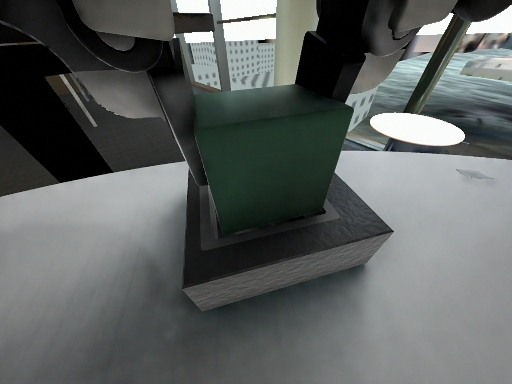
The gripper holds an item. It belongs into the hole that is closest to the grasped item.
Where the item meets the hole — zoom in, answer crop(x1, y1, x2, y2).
crop(100, 104, 380, 384)
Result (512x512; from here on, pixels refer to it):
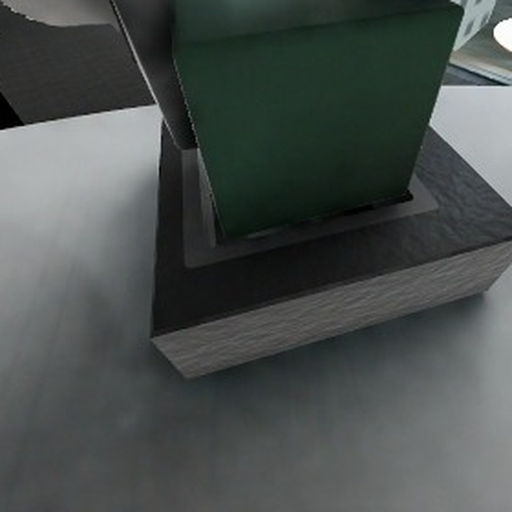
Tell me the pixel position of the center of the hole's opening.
(291, 161)
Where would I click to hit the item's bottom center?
(297, 166)
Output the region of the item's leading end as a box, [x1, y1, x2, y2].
[208, 115, 408, 243]
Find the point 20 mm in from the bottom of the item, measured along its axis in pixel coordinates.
(296, 86)
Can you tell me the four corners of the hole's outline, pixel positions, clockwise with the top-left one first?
(195, 131), (346, 105), (416, 199), (204, 249)
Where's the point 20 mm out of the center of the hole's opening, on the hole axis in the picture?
(289, 84)
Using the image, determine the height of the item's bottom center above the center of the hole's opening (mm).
0.9
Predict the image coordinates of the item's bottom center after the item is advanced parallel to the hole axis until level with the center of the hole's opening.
(297, 168)
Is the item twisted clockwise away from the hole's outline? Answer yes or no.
No
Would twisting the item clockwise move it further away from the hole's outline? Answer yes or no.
No
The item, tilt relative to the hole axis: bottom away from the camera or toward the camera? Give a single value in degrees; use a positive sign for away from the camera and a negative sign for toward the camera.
-1
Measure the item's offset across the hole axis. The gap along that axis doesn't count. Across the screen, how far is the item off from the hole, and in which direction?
1.3 mm to the right
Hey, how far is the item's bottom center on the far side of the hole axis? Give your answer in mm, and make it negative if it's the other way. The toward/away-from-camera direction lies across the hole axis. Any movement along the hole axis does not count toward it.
-2.6
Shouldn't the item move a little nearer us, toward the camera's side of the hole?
No
